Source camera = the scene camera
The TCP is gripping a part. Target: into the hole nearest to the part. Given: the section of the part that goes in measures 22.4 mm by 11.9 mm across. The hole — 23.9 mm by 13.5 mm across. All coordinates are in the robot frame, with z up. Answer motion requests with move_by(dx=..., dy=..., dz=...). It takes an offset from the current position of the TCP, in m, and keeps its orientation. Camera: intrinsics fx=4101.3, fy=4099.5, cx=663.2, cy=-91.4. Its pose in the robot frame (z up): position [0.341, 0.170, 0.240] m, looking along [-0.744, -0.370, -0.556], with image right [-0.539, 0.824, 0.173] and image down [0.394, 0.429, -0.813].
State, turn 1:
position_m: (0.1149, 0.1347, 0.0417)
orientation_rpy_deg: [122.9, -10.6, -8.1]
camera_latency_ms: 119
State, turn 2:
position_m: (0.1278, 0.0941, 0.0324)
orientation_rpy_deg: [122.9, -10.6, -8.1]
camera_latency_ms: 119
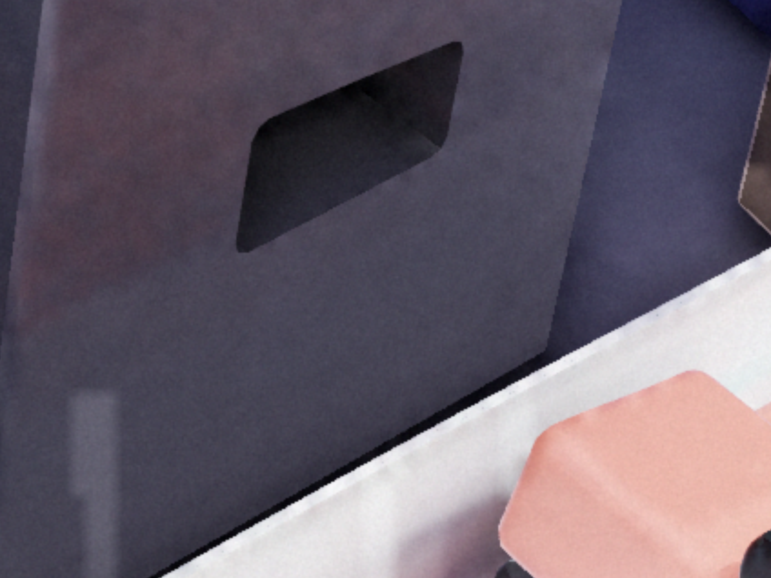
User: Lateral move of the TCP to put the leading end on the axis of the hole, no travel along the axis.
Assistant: move_by(dx=-0.0025, dy=0.0004, dz=0.0085)
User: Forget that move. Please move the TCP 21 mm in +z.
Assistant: move_by(dx=0.0000, dy=0.0000, dz=0.0210)
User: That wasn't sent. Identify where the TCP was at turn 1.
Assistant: (0.1149, 0.1347, 0.0417)
